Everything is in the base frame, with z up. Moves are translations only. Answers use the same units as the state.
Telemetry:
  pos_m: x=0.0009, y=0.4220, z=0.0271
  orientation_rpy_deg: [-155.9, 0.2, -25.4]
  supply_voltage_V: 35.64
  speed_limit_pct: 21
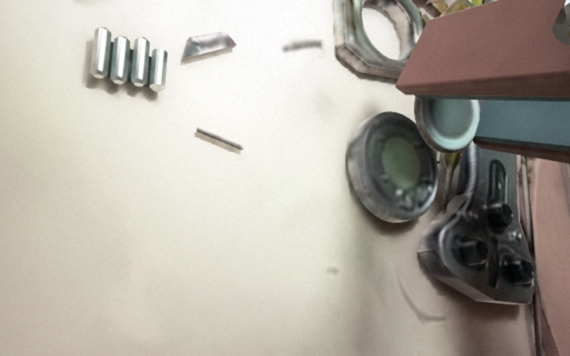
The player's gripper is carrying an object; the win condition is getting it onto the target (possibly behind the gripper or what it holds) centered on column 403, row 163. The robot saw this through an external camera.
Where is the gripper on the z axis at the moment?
0.0271 m
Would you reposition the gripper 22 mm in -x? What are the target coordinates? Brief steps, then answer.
Now at x=0.0009, y=0.4220, z=0.0271
Move by x=-0.0220, y=0.0000, z=0.0000
x: 0.0009 - 0.0220 = -0.0211
y: 0.4220 + 0.0000 = 0.4220
z: 0.0271 + 0.0000 = 0.0271
Answer: x=-0.0211, y=0.4220, z=0.0271
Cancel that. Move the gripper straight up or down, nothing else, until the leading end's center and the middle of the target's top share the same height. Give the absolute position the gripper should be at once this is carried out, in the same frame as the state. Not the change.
x=0.0009, y=0.4220, z=0.0137
